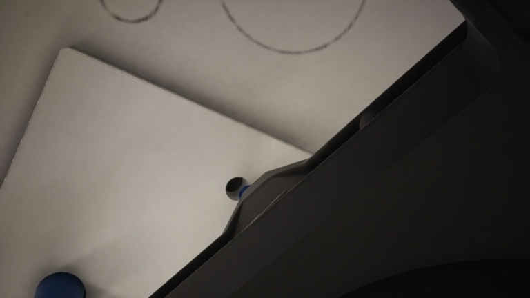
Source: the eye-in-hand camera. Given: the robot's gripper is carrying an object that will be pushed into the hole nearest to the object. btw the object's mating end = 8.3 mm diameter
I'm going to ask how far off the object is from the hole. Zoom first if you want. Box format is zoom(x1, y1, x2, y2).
zoom(190, 120, 290, 220)
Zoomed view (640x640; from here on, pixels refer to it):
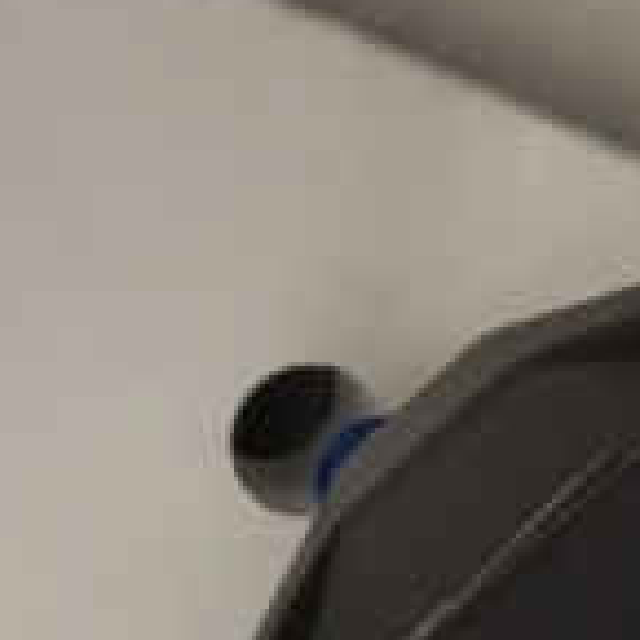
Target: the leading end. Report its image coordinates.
(380, 487)
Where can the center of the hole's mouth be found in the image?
(308, 441)
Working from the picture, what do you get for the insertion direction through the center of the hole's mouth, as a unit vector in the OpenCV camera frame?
[-0.24, -0.16, 0.96]
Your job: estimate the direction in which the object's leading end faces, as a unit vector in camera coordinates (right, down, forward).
[-0.31, -0.01, 0.95]
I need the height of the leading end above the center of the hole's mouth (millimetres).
5.1 mm
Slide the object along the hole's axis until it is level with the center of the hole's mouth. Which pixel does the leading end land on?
(362, 465)
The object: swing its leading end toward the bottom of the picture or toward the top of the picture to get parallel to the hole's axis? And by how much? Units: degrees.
Up, 9°
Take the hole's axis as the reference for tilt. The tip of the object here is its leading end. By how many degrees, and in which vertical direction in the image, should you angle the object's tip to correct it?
9° up
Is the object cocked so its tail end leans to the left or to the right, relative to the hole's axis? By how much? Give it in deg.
Right, 5°
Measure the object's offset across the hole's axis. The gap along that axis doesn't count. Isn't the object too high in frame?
No
